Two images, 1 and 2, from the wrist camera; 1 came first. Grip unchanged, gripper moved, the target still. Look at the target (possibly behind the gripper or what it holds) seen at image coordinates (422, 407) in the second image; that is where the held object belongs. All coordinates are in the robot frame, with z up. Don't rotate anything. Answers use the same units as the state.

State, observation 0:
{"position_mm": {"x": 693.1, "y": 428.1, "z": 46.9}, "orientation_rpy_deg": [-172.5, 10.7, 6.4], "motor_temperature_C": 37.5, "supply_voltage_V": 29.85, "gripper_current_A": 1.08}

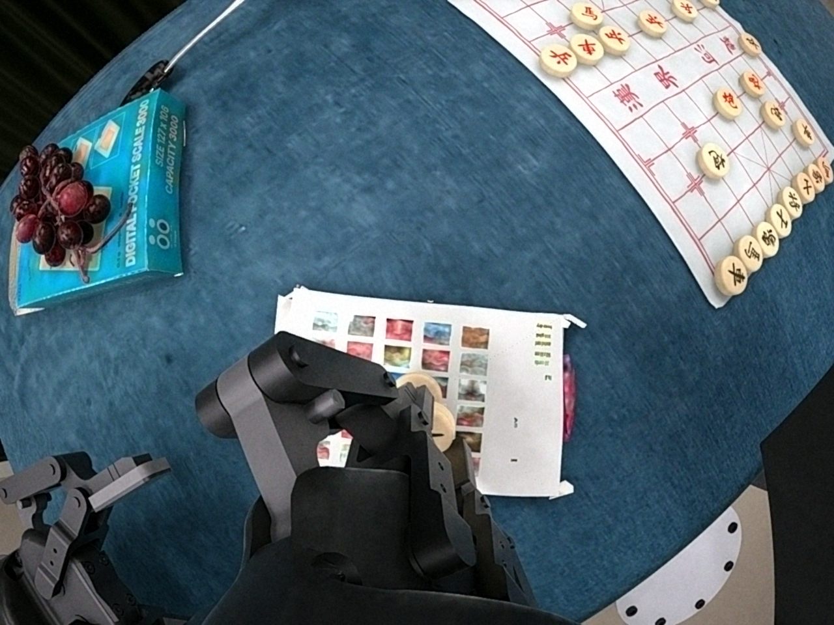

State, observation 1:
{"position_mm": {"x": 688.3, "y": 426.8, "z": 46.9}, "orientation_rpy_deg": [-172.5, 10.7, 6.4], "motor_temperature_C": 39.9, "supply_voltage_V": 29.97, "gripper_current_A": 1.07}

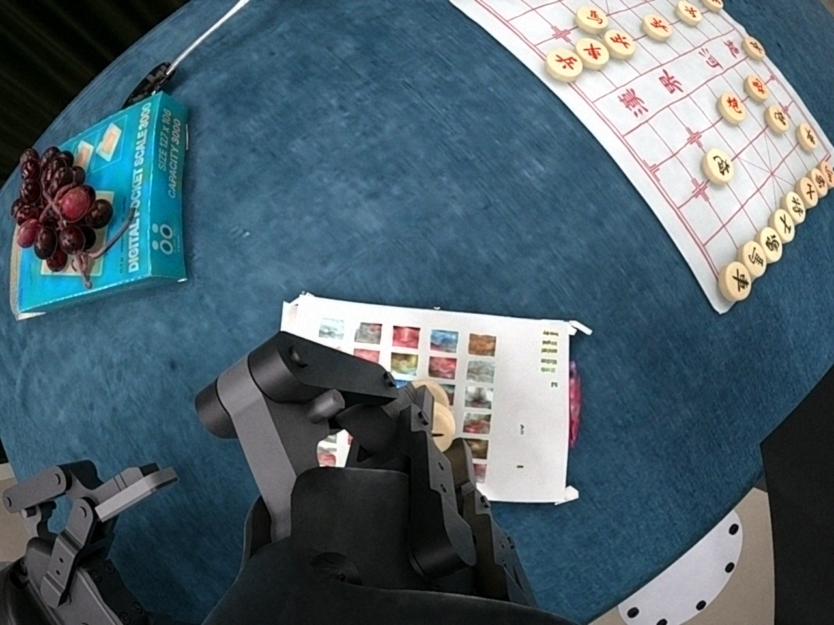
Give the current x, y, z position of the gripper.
{"x": 688.3, "y": 426.8, "z": 46.9}
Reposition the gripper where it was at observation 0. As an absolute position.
{"x": 693.1, "y": 428.1, "z": 46.9}
